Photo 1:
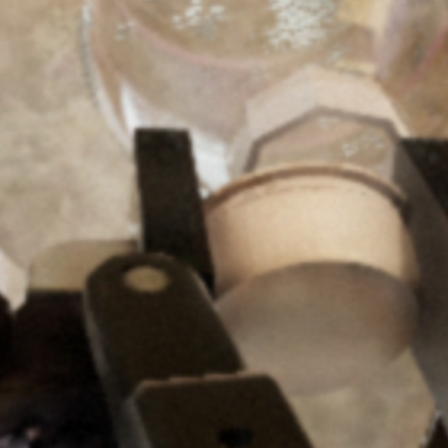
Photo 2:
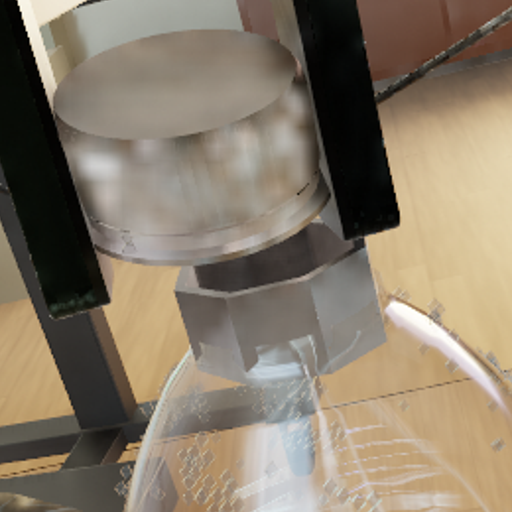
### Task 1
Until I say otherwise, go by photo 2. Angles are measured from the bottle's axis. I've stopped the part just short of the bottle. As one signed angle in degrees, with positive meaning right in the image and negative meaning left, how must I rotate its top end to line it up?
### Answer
-5°
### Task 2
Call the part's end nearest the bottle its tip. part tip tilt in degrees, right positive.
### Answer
-5
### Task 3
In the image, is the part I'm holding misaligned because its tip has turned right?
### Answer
No
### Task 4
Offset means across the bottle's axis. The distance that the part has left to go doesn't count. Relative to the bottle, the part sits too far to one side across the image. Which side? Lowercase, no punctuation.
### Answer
left
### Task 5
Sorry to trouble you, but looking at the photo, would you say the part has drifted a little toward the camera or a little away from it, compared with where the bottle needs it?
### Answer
toward
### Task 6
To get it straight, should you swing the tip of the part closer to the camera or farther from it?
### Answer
closer
